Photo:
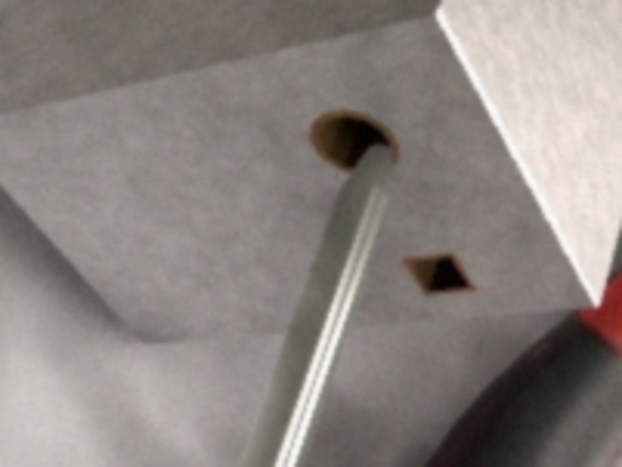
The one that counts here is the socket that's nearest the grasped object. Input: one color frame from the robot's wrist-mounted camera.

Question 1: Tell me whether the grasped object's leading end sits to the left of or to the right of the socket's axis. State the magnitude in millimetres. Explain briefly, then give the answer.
Leading end at (380, 153), socket at (354, 143)
Gap along the axis ≈ 2.4 mm
Pushed straight in, it lands at (387, 134)
Its miss has a component of 27.9 px right
Scale that way ≈ 10.6 px/mm
Offset = 27.9 / 10.6 = 2.6 mm
Answer: 2.6 mm right
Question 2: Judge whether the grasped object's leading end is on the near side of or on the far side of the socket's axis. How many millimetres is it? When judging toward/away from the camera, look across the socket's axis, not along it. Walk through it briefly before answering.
Leading end at (380, 153), socket at (354, 143)
Gap along the axis ≈ 2.4 mm
Pushed straight in, it lands at (387, 134)
Its miss has a component of 20.1 px to the near side
Scale that way ≈ 7.07 px/mm
Offset = 20.1 / 7.07 = 2.8 mm
Answer: 2.8 mm to the near side
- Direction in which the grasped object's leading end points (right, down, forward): [0.31, -0.83, 0.46]
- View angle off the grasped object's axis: 50 deg
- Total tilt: 1 deg
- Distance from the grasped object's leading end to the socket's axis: 3.9 mm
